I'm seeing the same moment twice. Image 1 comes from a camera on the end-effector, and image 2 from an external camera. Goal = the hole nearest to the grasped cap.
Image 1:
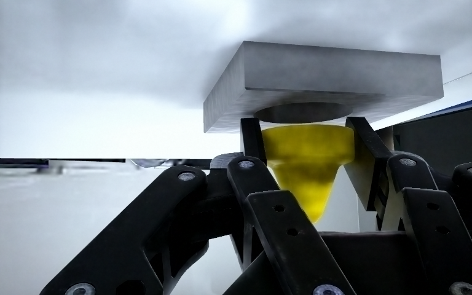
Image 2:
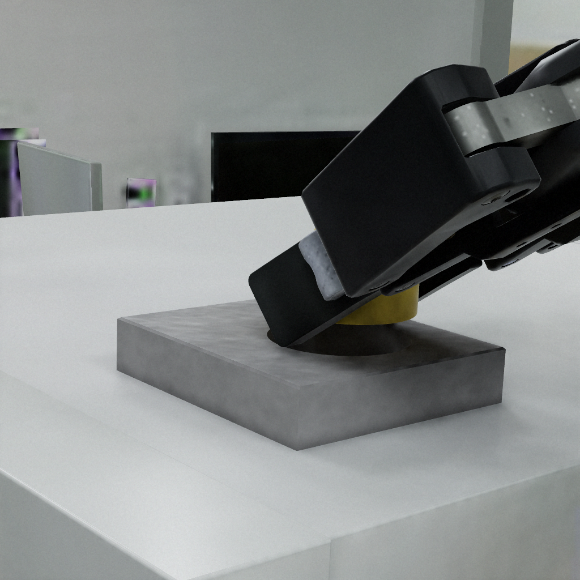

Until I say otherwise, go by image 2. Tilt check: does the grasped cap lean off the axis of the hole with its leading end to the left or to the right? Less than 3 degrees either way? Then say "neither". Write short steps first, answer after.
Leading end at (347, 309)
10 mm back along its center line: (349, 273)
If it were straight, that would be at (348, 273)
The difference has a component of 0.2 px to the right
At about 3.68 px/mm, that's 0.2 / 3.68 = 0.1 mm
Its tail end leans asin(0.1 / 10) = 1° that way, so its leading end points to the left
Answer: neither
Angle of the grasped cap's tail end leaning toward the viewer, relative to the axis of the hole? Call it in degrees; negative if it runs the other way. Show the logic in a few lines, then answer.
Leading end at (347, 309)
10 mm back along its center line: (349, 273)
If it were straight, that would be at (348, 273)
The difference has a component of 0.1 px away from the viewer
At about 0.72 px/mm, that's 0.1 / 0.72 = 0.1 mm
Its tail end leans asin(0.1 / 10) = 1° that way, so its leading end points toward the viewer
Answer: -1
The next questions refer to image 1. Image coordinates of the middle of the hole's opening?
(302, 114)
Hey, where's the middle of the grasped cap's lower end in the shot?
(303, 133)
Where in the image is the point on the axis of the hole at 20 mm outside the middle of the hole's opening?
(304, 163)
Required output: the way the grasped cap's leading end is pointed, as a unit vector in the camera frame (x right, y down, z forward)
[-0.01, -0.99, 0.13]
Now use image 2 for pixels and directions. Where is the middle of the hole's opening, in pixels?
(339, 336)
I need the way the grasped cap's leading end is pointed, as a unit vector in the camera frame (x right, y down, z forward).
[-0.05, 0.98, 0.20]
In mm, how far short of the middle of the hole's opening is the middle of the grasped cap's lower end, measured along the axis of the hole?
8.2 mm
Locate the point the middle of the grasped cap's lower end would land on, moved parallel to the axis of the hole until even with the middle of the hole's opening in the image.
(345, 338)
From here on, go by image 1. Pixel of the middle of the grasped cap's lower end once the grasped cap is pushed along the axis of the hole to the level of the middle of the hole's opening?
(302, 113)
